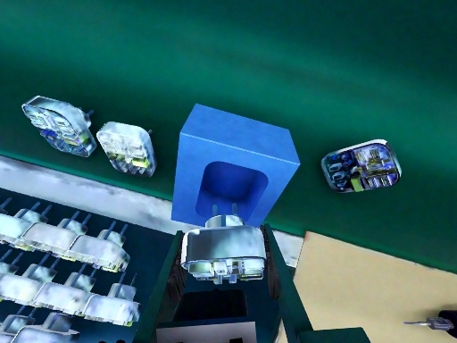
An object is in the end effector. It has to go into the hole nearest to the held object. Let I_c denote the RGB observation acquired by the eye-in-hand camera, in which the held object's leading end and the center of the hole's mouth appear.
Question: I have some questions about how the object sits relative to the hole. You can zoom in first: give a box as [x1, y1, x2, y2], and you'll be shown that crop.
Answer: [140, 110, 330, 300]
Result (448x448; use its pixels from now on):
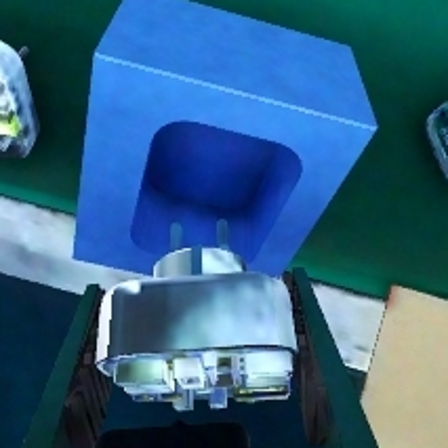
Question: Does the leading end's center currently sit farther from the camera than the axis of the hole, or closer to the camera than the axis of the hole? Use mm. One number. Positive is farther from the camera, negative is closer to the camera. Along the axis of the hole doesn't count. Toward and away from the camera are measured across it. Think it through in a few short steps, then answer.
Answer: Leading end at [198, 221], hole at [208, 206]
Gap along the axis ≈ 4.3 mm
Pushed straight in, it lands at [199, 213]
Its miss has a component of 8.7 px farther from the camera
Scale that way ≈ 1.6 px/mm
Offset = 8.7 / 1.6 = 5.4 mm
=> 5.4
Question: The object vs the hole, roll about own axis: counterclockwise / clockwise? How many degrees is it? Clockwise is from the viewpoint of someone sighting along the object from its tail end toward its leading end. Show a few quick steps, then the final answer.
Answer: Across its leading end, its midline runs from [171, 223] to [226, 219]
Matched to the hole, that would run from [171, 219] to [225, 223]
So it's rolled about 19° counterclockwise
=> 19° counterclockwise
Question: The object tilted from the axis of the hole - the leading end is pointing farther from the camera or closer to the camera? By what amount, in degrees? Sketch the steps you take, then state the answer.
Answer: If it were straight, the object would be seen about 50° from end-on
It's seen about 62° from end-on
Its tail end leans 62 - 50 = 12° farther from the camera, so its leading end points closer to the camera
=> 12° closer
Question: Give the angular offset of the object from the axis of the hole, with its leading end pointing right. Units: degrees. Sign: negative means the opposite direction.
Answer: -8
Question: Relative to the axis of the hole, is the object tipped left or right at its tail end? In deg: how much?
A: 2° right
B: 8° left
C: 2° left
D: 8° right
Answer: D
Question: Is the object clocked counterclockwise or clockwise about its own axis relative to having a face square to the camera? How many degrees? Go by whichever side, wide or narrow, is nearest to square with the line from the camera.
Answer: 4° counterclockwise
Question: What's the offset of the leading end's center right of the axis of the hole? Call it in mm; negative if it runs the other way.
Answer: -3.3
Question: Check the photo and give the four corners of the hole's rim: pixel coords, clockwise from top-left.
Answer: [157, 112], [314, 152], [245, 274], [125, 248]
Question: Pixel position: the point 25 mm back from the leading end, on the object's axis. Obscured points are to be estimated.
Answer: [201, 280]
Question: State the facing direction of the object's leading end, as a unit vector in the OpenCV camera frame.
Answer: [-0.05, -0.80, 0.60]
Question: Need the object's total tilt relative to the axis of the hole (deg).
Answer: 14
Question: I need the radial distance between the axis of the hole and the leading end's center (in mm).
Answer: 6.3
